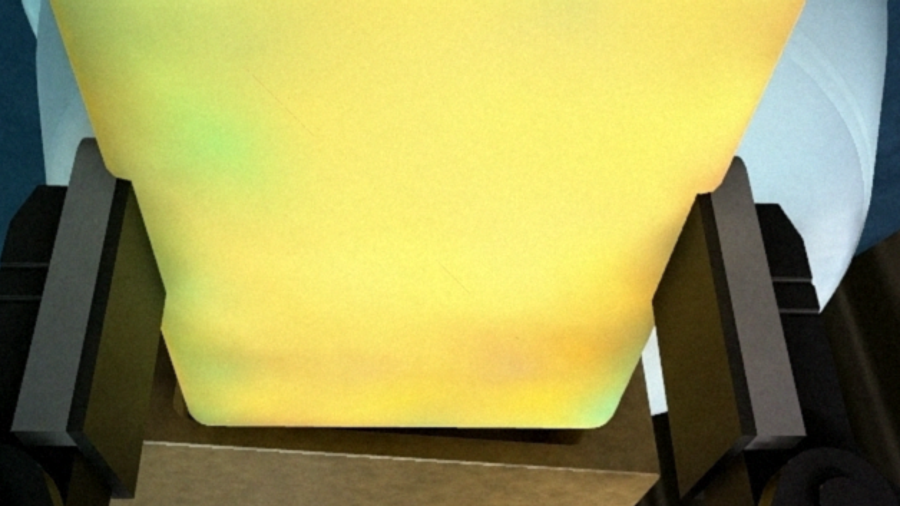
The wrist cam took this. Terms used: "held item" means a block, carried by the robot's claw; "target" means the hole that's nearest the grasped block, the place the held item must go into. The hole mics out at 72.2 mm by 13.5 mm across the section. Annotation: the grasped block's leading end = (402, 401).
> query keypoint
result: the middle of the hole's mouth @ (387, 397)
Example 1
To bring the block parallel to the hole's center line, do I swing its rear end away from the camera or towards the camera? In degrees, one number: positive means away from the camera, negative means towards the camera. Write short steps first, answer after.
If it were straight, the block would be seen about 29° from end-on
It's seen about 28° from end-on
Its rear end leans 29 - 28 = 1° towards the camera, so its leading end points away from the camera
Answer: 1
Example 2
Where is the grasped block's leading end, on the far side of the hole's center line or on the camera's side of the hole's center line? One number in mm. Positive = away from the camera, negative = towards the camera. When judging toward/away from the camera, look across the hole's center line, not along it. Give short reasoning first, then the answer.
Leading end at (402, 401), hole at (387, 397)
Gap along the axis ≈ 4.8 mm
Pushed straight in, it lands at (398, 414)
Its miss has a component of 12.6 px towards the camera
Scale that way ≈ 5.08 px/mm
Offset = 12.6 / 5.08 = 2.5 mm
Answer: -2.5
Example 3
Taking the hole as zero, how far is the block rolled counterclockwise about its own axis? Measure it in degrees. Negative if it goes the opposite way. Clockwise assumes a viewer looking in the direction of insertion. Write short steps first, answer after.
Across its leading end, its midline runs from (199, 399) to (599, 403)
Matched to the hole, that would run from (200, 397) to (599, 405)
So it's rolled about 1° counterclockwise
Answer: 1
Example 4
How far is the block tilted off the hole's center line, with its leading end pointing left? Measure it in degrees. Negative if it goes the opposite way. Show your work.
Leading end at (402, 401)
50 mm back along its center line: (416, 217)
If it were straight, that would be at (460, 220)
The difference has a component of 42.7 px left
At about 7.79 px/mm, that's 42.7 / 7.79 = 5.5 mm
Its rear end leans asin(5.5 / 50) = 6° that way, so its leading end points right
Answer: -6
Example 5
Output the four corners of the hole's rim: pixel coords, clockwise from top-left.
(182, 347), (579, 379), (587, 446), (169, 418)
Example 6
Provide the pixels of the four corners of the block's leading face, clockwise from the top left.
(204, 370), (595, 375), (603, 433), (195, 429)
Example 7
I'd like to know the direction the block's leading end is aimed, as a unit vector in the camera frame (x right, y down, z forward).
[-0.08, 0.60, 0.80]
